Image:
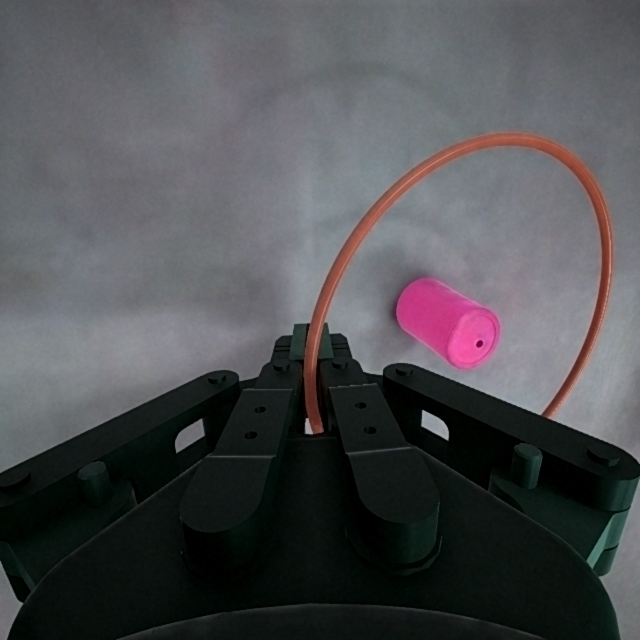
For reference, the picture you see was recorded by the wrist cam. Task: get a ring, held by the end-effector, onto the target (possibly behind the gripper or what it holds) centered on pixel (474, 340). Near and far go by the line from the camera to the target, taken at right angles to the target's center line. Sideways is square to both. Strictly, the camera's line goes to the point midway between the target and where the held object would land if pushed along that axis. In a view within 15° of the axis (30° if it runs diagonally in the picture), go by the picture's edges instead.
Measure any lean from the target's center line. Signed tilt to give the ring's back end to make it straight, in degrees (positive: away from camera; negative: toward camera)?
-5°
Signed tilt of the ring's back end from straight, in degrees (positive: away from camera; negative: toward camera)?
+5°
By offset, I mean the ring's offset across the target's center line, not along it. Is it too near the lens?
Yes
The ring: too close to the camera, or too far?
Too close
